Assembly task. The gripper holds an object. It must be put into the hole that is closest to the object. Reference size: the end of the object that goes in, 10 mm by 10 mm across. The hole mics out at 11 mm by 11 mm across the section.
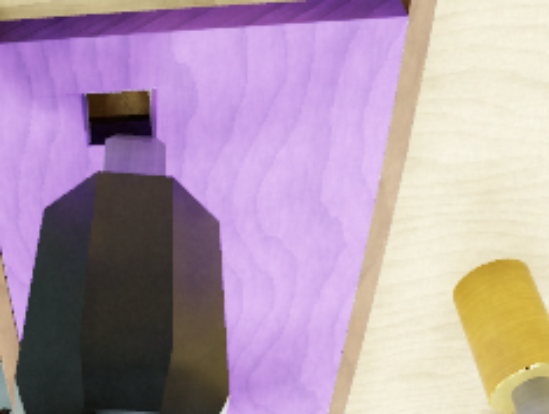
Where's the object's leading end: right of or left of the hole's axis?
right
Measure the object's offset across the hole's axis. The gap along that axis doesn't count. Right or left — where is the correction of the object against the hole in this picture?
Left
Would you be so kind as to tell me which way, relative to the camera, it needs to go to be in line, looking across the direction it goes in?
Toward the camera
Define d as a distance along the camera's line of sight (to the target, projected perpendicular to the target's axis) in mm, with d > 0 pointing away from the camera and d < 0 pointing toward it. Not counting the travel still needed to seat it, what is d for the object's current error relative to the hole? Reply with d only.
4.4
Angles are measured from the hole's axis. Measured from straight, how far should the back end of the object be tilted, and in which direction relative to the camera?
9°, away from the camera
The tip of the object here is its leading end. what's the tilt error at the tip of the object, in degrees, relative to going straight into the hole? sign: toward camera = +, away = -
-9°
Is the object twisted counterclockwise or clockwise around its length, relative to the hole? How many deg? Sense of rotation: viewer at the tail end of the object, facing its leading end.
6° clockwise
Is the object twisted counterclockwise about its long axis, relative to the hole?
no
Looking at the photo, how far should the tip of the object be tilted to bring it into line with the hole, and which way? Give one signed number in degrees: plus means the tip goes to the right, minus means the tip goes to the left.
-5°
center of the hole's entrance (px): [120, 119]
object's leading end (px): [134, 152]
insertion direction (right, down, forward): [-0.07, -0.62, 0.78]
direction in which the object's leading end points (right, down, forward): [0.04, -0.50, 0.87]
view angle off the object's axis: 34°
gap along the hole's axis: 3.6 mm
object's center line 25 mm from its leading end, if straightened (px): [146, 264]
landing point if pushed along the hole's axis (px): [133, 137]
